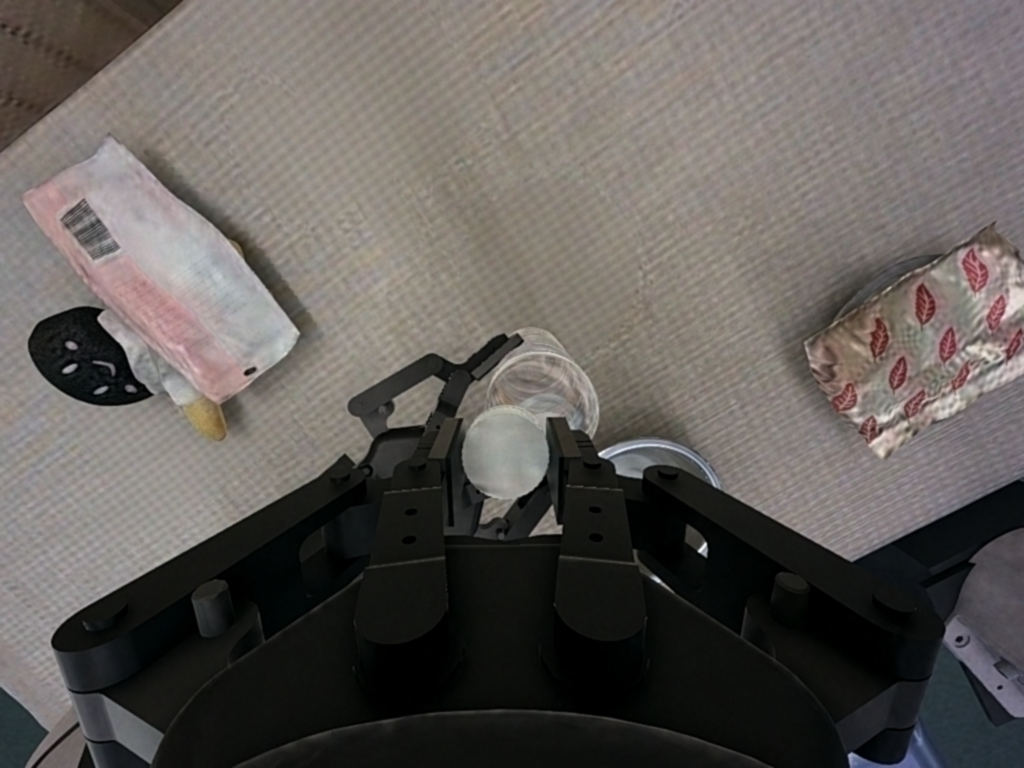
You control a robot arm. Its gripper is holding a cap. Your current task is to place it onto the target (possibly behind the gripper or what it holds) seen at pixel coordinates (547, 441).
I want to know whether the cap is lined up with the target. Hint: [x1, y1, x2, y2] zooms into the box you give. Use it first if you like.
[360, 320, 570, 530]
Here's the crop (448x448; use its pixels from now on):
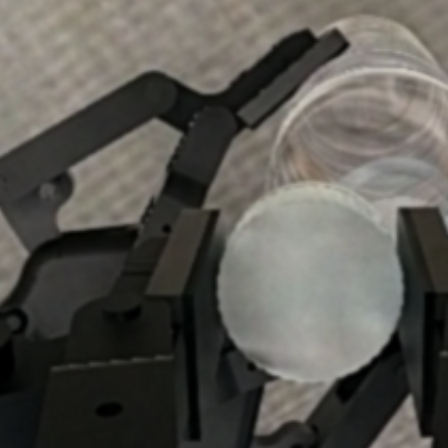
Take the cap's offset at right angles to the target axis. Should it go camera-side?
No.
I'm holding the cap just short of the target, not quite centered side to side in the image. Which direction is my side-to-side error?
Leftward.
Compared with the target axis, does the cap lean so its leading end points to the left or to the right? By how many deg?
left, 1 deg
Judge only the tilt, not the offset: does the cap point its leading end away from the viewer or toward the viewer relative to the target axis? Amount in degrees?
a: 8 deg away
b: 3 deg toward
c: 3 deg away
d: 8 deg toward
a
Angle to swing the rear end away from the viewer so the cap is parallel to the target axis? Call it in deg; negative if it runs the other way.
8
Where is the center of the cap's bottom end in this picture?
[311, 268]
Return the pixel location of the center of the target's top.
[400, 259]
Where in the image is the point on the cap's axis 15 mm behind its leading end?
[309, 290]
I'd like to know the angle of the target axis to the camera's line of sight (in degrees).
21 deg
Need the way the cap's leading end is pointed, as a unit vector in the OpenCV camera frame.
[0.01, -0.09, 1.00]
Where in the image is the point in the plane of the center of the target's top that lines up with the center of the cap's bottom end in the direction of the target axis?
[312, 249]
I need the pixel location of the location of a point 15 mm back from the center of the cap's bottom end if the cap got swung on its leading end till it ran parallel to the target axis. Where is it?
[309, 302]
